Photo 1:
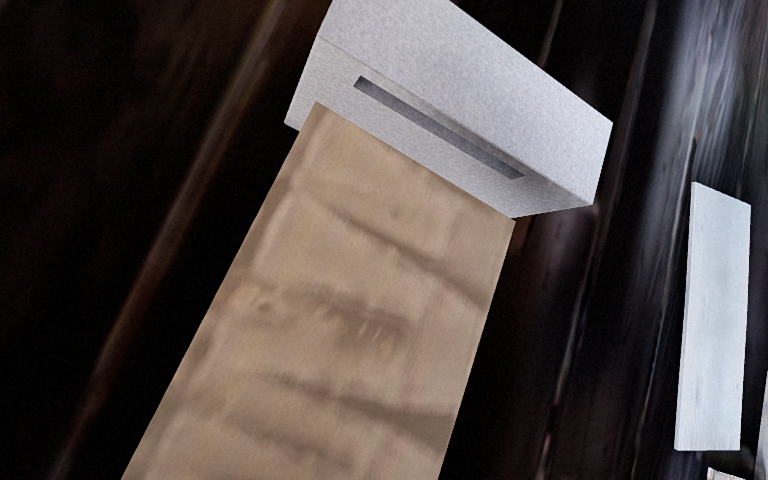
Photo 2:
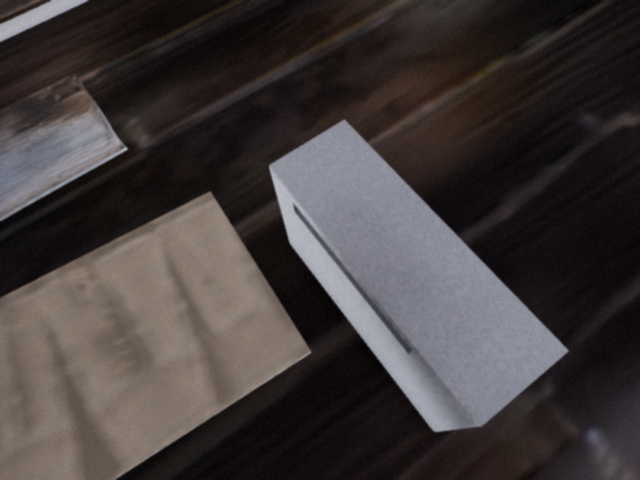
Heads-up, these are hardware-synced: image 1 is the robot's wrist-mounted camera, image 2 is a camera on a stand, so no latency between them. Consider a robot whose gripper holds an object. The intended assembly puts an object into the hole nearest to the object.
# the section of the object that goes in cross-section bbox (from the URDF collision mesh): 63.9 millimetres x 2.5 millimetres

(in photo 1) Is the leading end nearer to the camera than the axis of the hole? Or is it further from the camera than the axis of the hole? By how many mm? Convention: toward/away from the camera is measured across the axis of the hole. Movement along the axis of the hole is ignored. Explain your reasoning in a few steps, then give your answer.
Photo 1: leading end at [423, 168], hole at [444, 133]
Photo 2: leading end at [256, 265], hole at [347, 273]
Let g be the gap along the axis, d the offset away from photo 1's camera, and s the offset to the right in photo 1
s ≈ -2.5 mm
In photo 1 it looks 10.0 mm out along the axis: 0.87 g + 0.49 d + 0.01 s = 10.0
In photo 2 it looks -18.3 mm across the axis (down is positive): 0.63 d + 0.78 s = -18.3
Solving: g = 26.1 mm, d = -26.0 mm
Answer: nearer, 26.0 mm

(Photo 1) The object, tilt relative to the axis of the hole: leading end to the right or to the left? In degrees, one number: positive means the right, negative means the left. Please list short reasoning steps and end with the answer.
Leading end at [423, 168]
50 mm back along its center line: [351, 351]
If it were straight, that would be at [357, 352]
The difference has a component of 5.7 px to the left
At about 4.27 px/mm, that's 5.7 / 4.27 = 1.3 mm
Its back end leans asin(1.3 / 50) = 1° that way, so its leading end points to the right
Answer: 1

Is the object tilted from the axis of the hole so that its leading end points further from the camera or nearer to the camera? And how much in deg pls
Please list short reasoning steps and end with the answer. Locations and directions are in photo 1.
If it were straight, the object would be seen about 66° from end-on
It's seen about 62° from end-on
Its back end leans 66 - 62 = 4° nearer to the camera, so its leading end points further from the camera
Answer: further, 4°

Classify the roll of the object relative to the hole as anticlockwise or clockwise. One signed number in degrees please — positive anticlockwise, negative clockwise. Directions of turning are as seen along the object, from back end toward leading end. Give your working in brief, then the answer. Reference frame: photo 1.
Across its leading end, its midline runs from [314, 102] to [512, 222]
Matched to the hole, that would run from [315, 102] to [511, 222]
So it's rolled about 1° anticlockwise
Answer: 1
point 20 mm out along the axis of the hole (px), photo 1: [426, 184]
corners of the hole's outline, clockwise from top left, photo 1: [360, 75], [525, 175], [511, 180], [352, 86]
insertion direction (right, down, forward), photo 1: [0.34, -0.92, 0.20]
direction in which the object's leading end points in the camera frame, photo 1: [0.36, -0.89, 0.26]
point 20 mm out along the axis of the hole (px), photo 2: [301, 305]
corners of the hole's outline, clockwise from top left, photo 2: [292, 201], [411, 349], [408, 354], [294, 211]
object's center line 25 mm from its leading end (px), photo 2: [182, 307]
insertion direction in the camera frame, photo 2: [0.81, -0.54, 0.21]
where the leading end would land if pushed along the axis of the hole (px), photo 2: [324, 220]
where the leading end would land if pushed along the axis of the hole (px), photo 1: [453, 85]

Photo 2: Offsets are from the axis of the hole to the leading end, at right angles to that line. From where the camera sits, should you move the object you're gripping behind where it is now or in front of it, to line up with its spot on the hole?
Behind

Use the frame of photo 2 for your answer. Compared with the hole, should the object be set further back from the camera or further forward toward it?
Further back

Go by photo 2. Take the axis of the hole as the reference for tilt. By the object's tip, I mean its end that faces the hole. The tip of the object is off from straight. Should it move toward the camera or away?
toward
